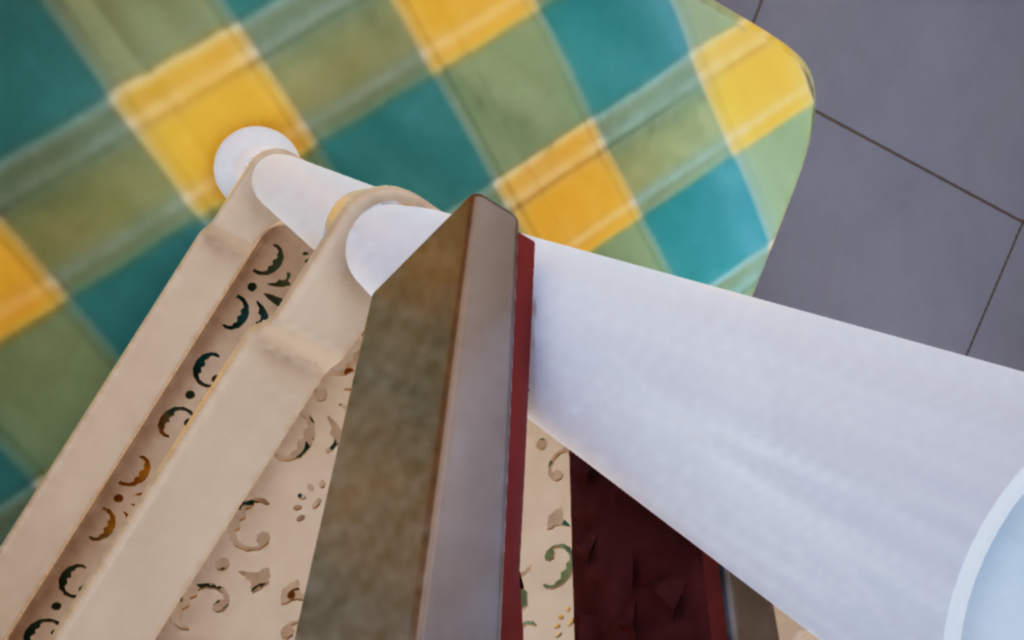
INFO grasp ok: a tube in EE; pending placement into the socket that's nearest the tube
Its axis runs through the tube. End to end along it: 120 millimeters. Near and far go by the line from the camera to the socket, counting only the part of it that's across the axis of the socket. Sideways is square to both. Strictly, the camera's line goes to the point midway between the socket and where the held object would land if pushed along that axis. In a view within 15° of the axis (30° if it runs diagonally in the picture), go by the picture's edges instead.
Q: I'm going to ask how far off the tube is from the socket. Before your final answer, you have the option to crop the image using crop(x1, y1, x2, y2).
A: crop(240, 150, 470, 380)
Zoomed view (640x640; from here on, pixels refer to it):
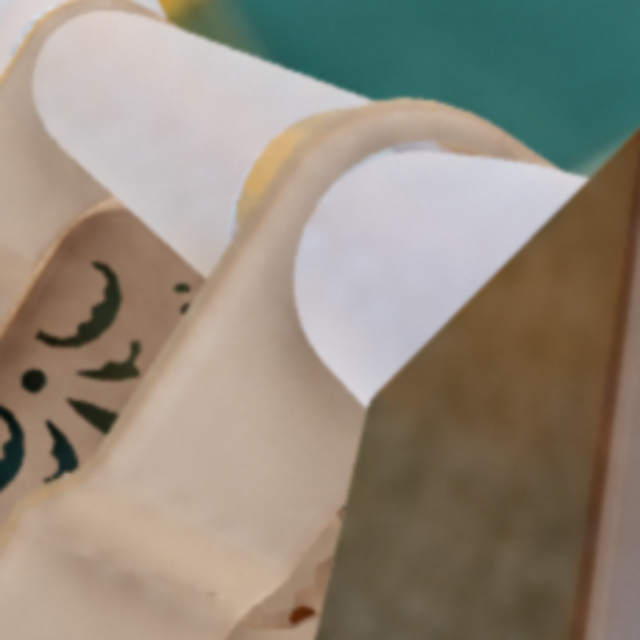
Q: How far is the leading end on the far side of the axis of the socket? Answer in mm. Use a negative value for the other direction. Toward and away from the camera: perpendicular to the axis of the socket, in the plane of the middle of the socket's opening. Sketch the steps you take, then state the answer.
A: Leading end at [418, 278], socket at [428, 274]
Gap along the axis ≈ 4.4 mm
Pushed straight in, it lands at [399, 266]
Its miss has a component of 28.8 px towards the camera
Scale that way ≈ 15.77 px/mm
Offset = 28.8 / 15.77 = 1.8 mm
Final answer: -1.8
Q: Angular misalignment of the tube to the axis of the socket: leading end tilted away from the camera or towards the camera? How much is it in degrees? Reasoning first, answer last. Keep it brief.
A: Leading end at [418, 278]
10 mm back along its center line: [465, 301]
If it were straight, that would be at [465, 307]
The difference has a component of 2.5 px towards the camera
At about 17.07 px/mm, that's 2.5 / 17.07 = 0.1 mm
Its rear end leans asin(0.1 / 10) = 1° that way, so its leading end points away from the camera
Final answer: Away, 1 deg
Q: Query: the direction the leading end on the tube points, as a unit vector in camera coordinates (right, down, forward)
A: [-0.39, -0.20, 0.90]
